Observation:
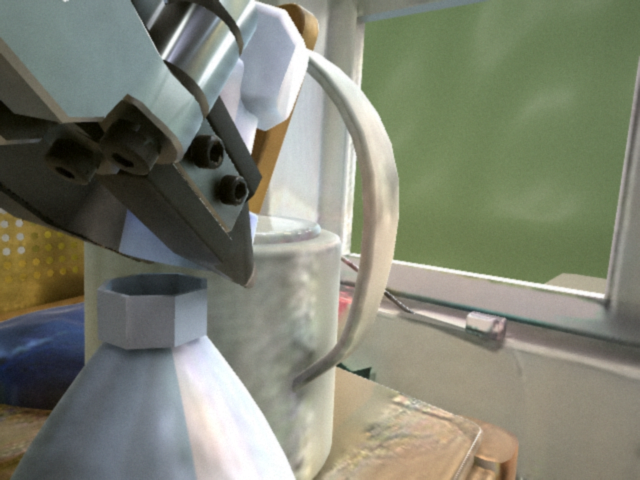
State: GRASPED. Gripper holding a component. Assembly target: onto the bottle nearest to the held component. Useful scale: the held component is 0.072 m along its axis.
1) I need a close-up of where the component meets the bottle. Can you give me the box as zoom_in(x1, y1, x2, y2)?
zoom_in(0, 50, 380, 430)
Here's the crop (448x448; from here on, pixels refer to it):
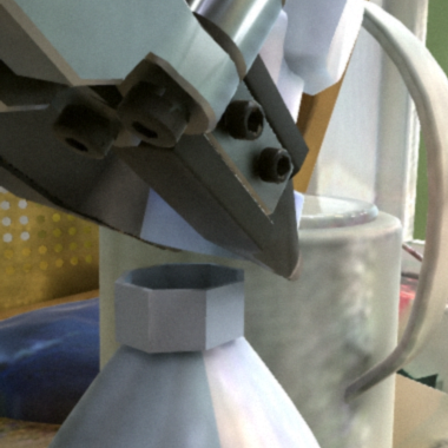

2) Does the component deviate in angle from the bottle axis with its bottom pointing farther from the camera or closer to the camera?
closer

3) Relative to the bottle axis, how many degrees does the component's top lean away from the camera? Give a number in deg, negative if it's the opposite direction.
6

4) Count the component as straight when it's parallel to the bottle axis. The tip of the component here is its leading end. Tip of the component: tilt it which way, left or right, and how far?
11° to the right

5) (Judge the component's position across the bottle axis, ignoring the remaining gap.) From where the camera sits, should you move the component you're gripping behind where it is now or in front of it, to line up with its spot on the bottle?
In front

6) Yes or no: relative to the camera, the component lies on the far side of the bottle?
Yes
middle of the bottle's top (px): [183, 275]
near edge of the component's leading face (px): [222, 257]
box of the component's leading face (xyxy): [140, 235, 291, 264]
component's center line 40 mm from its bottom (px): [254, 73]
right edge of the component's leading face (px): [290, 262]
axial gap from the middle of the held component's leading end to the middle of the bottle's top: 5.3 mm
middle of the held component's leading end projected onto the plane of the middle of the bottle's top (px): [218, 272]
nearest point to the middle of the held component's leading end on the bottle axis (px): [183, 251]
